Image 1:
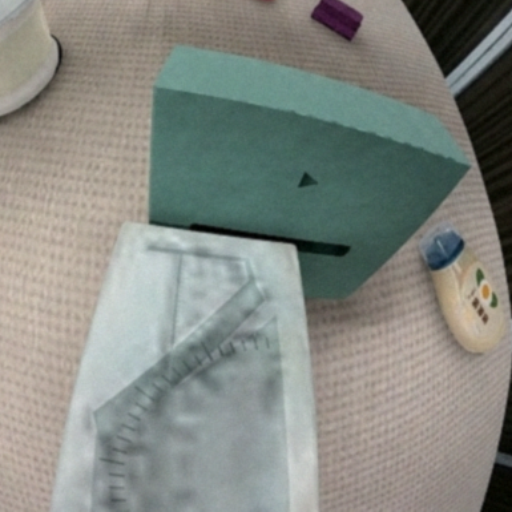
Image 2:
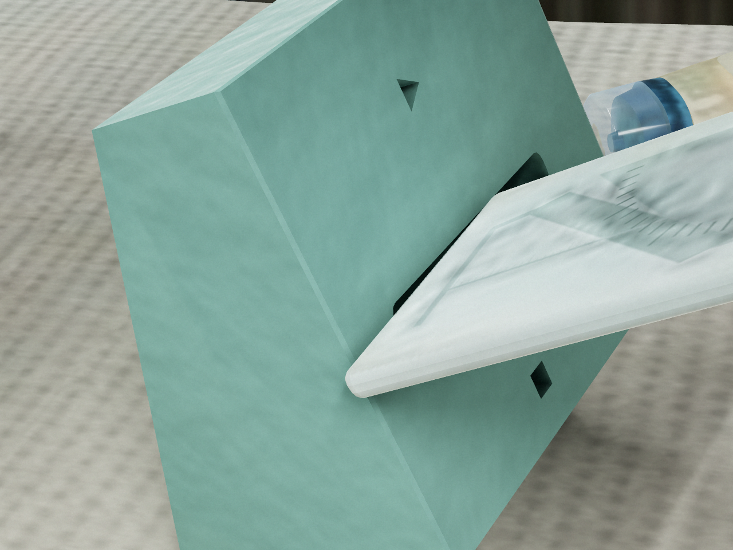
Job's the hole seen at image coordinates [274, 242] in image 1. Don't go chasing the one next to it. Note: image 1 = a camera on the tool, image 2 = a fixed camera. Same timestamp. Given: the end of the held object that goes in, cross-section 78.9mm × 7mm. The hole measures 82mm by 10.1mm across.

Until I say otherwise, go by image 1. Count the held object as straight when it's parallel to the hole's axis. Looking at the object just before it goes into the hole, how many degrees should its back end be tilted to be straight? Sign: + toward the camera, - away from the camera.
-6.2°
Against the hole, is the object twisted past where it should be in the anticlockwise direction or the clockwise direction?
anticlockwise
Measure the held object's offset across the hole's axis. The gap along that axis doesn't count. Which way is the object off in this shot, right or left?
It's off to the left.
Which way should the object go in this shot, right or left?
It should go right.
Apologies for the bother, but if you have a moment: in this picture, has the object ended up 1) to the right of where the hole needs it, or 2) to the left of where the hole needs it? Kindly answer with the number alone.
2
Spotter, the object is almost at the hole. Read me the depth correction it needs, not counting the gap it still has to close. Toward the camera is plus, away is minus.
-10.4 mm
